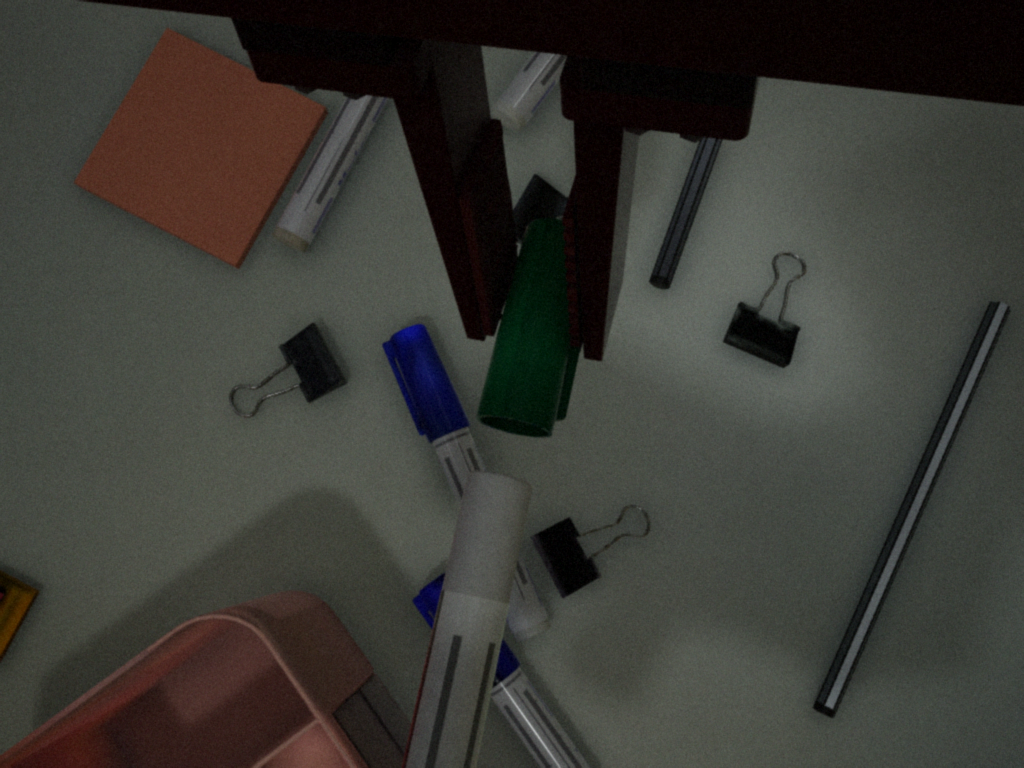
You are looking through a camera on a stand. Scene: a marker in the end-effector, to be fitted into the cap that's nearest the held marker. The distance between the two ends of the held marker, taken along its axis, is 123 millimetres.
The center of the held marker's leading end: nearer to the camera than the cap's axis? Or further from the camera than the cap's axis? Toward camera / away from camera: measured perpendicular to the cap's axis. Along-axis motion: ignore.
nearer
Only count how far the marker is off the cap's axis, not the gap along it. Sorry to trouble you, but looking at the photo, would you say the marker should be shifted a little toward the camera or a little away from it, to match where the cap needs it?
away
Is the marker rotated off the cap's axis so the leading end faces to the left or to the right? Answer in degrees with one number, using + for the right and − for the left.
-1
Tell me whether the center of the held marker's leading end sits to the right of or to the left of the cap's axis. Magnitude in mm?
0.4 mm left
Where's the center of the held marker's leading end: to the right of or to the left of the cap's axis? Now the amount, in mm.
0.4 mm left
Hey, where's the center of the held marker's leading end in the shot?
[500, 477]
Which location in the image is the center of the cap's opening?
[514, 426]
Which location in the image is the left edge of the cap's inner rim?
[479, 419]
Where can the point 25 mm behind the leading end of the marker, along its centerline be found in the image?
[474, 602]
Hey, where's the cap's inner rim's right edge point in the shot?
[548, 434]
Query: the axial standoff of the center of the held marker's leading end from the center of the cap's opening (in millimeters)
11.2
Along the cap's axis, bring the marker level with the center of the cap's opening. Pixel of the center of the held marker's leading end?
[512, 424]
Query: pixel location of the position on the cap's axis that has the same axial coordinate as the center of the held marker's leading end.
[502, 479]
